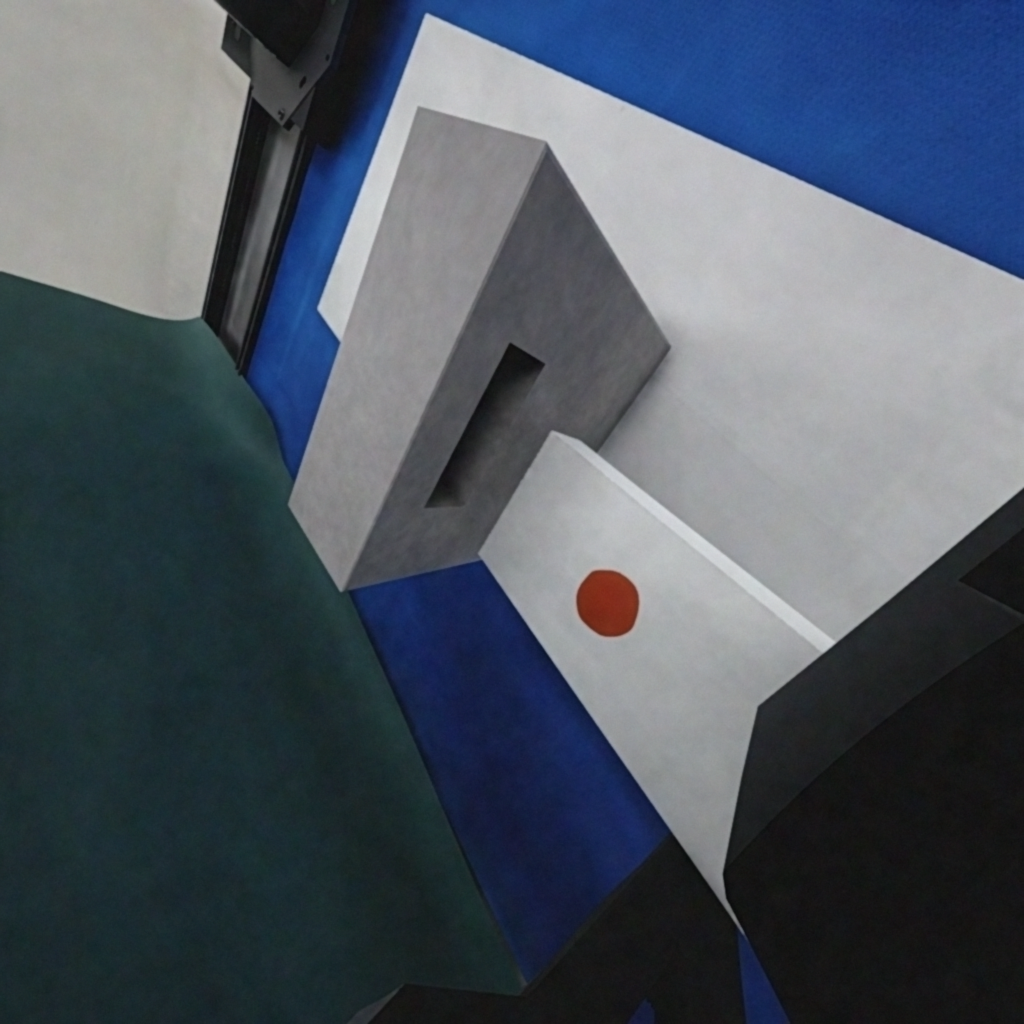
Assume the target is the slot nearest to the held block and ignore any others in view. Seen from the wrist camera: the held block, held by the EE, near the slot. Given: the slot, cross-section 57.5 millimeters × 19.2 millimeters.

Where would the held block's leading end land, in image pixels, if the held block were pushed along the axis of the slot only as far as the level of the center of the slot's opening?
(501, 475)
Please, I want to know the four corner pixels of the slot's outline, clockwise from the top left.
(509, 342), (545, 363), (463, 506), (423, 508)
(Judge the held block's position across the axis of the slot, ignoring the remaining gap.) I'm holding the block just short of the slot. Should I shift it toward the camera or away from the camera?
I should shift it toward the camera.
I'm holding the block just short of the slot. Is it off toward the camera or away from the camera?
It's off away from the camera.
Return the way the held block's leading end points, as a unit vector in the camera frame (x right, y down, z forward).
[-0.53, -0.62, 0.57]
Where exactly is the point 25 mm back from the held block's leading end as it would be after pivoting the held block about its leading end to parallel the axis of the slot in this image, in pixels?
(575, 544)
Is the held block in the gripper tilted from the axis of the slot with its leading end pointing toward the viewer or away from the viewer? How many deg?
10.2° away
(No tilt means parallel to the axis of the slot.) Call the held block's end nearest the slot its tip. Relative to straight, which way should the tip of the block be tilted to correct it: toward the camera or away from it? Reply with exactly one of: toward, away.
toward
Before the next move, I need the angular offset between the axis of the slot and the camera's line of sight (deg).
53.4
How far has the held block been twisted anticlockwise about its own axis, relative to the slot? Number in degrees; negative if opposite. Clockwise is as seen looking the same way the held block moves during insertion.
+1.5
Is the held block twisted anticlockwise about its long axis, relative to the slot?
Yes
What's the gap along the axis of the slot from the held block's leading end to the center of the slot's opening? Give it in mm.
14.5 mm
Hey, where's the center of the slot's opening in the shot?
(482, 438)
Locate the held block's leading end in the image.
(526, 499)
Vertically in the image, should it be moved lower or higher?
Higher
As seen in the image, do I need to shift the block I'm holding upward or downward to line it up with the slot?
upward
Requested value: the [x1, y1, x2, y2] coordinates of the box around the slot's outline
[423, 342, 545, 508]
